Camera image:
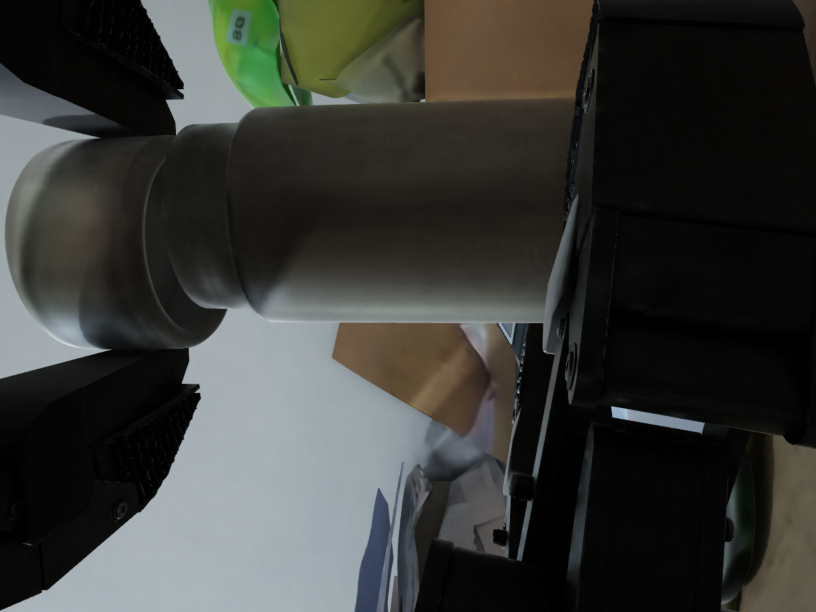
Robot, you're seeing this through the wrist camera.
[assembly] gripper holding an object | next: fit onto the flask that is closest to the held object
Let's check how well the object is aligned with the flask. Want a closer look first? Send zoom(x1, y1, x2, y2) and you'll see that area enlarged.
zoom(0, 0, 480, 480)
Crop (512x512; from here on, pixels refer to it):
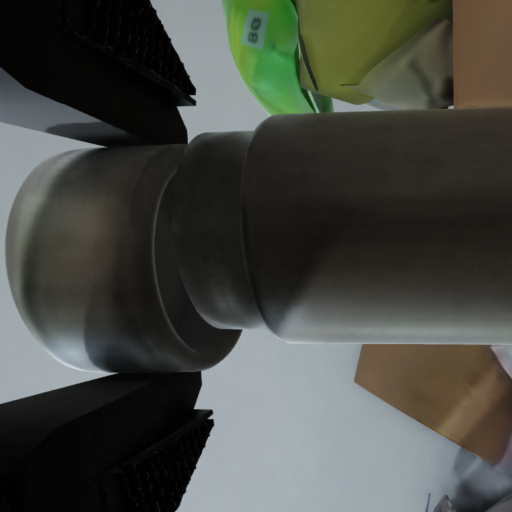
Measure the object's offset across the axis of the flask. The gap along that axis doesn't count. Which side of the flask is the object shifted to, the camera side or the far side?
The camera side, 2.9 mm.
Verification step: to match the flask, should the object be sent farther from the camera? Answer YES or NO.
YES
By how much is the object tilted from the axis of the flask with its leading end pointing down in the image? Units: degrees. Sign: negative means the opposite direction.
0
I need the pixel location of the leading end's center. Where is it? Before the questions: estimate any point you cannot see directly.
[208, 259]
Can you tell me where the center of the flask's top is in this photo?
[221, 233]
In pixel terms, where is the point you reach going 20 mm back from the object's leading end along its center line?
[141, 261]
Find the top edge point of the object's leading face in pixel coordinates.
[200, 145]
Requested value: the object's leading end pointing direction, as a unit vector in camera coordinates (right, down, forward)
[1.00, -0.01, -0.10]
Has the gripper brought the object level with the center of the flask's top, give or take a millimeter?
no
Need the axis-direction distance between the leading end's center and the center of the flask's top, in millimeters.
2.8
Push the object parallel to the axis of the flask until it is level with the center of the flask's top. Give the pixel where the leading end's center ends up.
[218, 259]
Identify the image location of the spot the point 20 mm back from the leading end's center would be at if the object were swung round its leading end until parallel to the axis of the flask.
[140, 261]
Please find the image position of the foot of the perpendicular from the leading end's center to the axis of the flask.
[211, 233]
